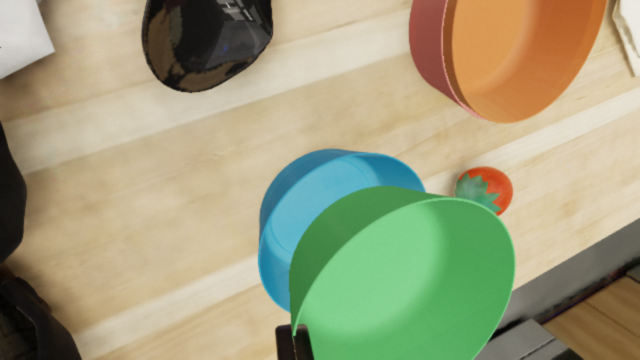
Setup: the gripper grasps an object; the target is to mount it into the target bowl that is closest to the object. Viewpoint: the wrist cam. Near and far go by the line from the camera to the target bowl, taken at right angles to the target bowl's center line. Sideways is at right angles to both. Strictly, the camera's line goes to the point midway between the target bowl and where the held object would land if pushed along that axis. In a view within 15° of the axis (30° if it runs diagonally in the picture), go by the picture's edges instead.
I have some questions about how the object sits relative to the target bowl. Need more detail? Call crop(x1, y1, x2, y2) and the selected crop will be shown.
crop(180, 30, 510, 360)
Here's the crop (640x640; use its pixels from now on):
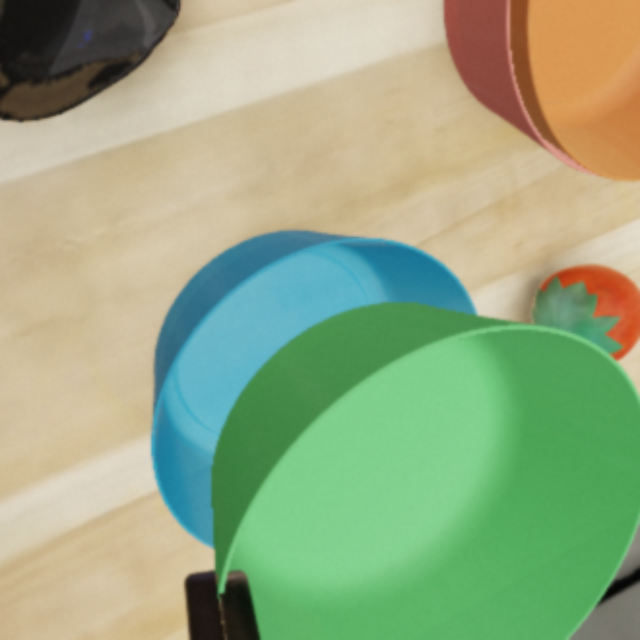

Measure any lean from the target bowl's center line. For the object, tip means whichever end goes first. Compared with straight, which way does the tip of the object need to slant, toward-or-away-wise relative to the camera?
Toward the camera

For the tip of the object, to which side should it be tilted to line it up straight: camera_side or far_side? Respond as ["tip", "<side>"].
["tip", "camera_side"]
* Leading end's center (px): [363, 449]
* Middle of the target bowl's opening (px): [332, 412]
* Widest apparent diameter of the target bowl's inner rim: 363 px
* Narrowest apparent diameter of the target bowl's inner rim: 269 px
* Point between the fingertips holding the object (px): [217, 601]
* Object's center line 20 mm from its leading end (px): [397, 488]
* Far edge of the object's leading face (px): [432, 529]
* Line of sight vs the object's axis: 44°
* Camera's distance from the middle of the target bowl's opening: 22.2 cm
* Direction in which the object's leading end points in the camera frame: [-0.35, -0.33, 0.88]
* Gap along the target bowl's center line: 19.8 mm
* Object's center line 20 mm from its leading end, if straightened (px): [399, 491]
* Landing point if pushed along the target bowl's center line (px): [333, 414]
